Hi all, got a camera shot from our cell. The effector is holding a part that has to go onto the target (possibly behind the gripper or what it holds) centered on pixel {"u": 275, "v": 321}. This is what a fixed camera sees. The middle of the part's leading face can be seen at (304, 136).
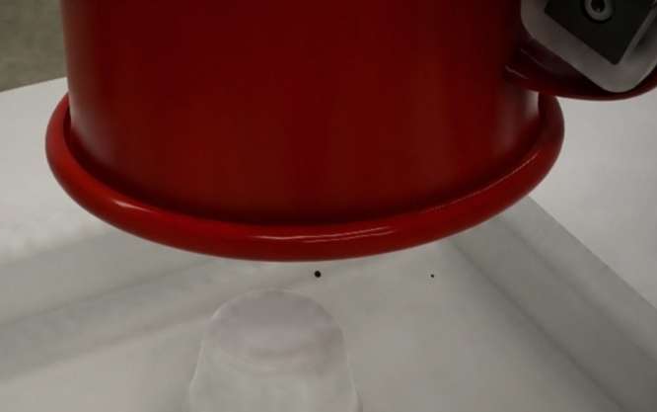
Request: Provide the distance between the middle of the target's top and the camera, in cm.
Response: 30.8 cm

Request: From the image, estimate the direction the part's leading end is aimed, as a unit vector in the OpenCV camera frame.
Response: [0.04, 0.86, 0.50]

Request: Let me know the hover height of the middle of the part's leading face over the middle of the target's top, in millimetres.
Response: 46.7 mm

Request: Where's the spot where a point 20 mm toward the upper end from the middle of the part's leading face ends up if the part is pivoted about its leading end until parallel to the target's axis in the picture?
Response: (308, 38)

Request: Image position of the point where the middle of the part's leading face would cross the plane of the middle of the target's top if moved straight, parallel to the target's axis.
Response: (296, 336)

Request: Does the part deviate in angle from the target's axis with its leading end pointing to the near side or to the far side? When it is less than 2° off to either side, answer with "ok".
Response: near side

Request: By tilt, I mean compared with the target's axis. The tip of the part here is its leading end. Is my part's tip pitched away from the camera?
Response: No.

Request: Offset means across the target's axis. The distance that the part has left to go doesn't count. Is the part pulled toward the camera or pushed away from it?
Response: pulled

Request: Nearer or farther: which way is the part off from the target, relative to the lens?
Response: Nearer
